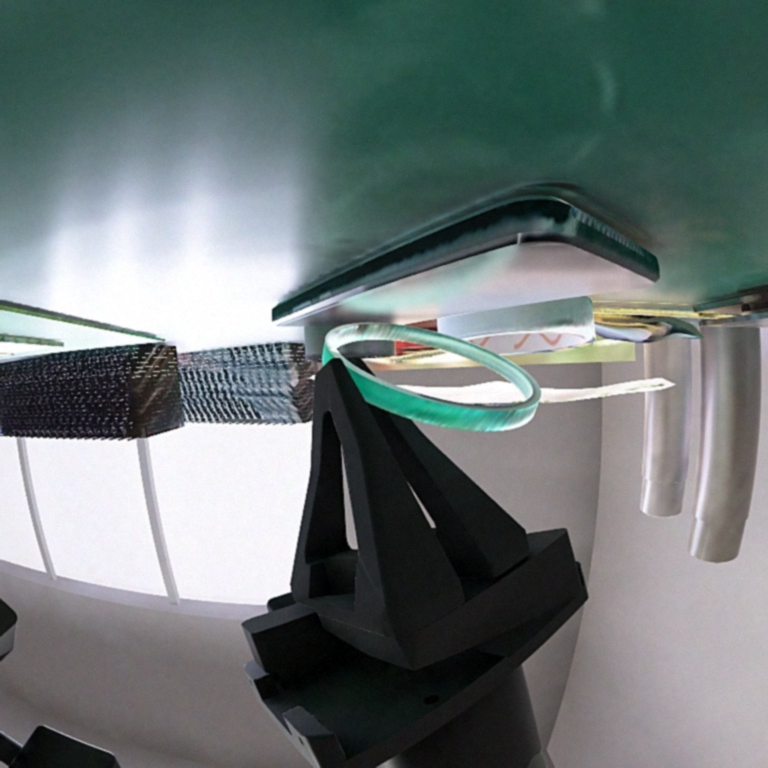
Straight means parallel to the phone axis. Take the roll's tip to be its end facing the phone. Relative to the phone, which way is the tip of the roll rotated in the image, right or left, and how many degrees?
Right, 17 degrees
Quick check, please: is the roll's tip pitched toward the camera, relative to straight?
Yes
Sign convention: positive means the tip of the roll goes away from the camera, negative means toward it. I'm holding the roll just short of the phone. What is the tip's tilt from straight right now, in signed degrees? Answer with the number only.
-18
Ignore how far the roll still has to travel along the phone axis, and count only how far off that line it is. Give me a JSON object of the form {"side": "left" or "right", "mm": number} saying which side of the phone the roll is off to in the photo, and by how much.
{"side": "right", "mm": 1.5}
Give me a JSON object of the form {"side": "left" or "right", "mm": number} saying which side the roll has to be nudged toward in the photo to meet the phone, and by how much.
{"side": "left", "mm": 1.5}
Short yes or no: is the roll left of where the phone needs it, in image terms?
No
